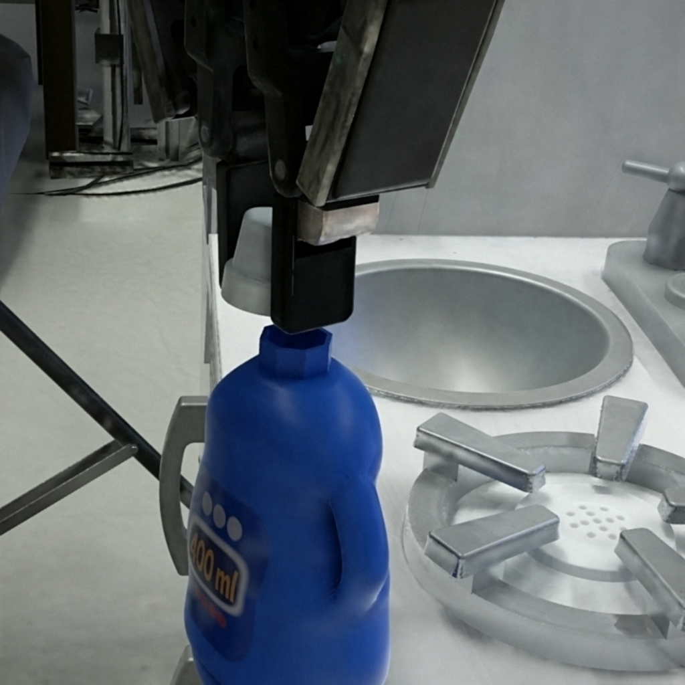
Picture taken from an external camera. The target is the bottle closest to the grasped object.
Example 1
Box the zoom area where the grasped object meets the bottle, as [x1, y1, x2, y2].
[140, 190, 350, 400]
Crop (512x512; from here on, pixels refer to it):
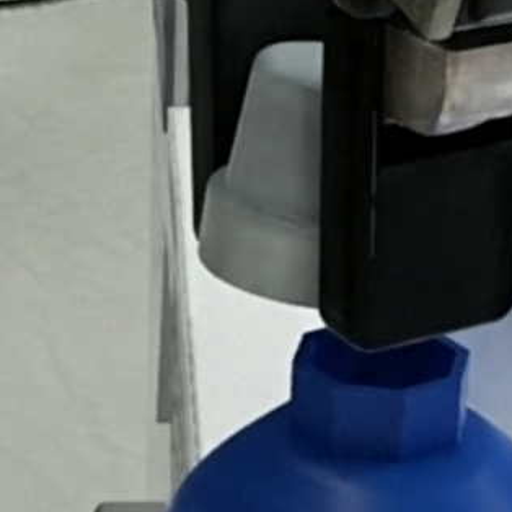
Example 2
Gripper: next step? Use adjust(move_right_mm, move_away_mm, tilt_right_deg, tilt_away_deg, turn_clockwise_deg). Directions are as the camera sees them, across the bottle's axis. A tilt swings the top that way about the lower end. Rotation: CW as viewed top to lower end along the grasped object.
adjust(8.1, -7.0, -7, -4, 0)
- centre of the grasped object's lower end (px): (309, 272)
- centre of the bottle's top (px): (381, 355)
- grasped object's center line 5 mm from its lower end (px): (317, 229)
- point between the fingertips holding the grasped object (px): (351, 279)
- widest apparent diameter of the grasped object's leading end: 229 px
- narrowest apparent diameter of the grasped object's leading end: 75 px
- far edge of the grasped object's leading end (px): (311, 236)
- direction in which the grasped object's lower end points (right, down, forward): [-0.18, 0.92, 0.35]
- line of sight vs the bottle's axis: 65°
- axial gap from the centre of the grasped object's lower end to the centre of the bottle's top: 6.3 mm
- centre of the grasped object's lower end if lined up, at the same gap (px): (383, 301)
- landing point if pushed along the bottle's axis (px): (307, 325)
